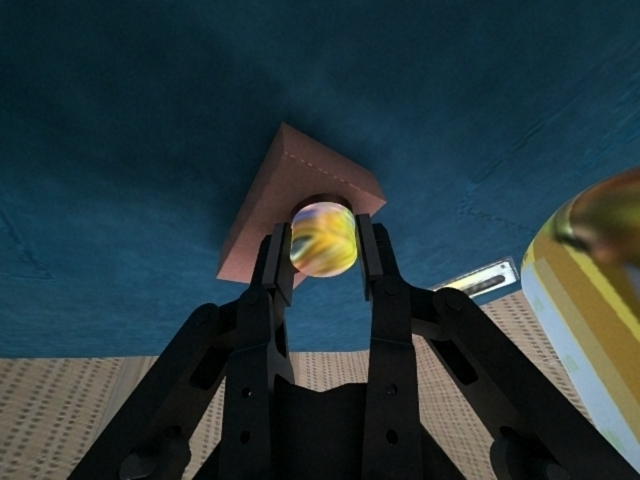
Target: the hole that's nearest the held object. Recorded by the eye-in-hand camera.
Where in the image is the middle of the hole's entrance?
(321, 218)
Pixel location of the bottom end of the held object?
(323, 226)
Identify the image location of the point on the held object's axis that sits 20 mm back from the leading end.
(323, 254)
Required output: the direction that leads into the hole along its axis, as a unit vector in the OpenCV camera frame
[-0.14, -0.78, 0.61]
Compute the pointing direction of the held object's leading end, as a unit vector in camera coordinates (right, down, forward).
[-0.01, -0.75, 0.67]
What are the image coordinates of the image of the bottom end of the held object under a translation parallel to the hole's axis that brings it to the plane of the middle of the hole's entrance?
(321, 218)
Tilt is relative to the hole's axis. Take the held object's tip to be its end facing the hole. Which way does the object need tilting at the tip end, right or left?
Left
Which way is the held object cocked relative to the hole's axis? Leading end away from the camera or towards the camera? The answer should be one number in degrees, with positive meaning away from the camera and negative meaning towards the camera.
5
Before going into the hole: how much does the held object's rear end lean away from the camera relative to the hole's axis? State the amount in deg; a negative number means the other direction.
-5
